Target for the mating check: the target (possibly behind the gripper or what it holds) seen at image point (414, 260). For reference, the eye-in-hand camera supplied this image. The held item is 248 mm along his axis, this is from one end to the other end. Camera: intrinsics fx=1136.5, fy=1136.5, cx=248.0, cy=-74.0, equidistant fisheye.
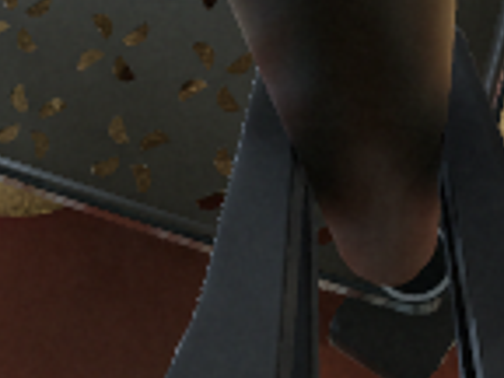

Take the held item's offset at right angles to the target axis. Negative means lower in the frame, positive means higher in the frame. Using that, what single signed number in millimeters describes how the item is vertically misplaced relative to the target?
-2.1 mm
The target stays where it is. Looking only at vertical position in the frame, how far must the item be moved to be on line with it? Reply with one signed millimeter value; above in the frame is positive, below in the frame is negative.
+2.1 mm
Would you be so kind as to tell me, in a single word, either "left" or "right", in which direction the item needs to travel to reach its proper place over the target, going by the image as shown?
right
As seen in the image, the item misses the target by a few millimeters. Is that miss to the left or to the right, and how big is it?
To the left, 4.1 mm
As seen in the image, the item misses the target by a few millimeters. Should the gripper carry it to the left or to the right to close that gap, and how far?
To the right, 4.1 mm
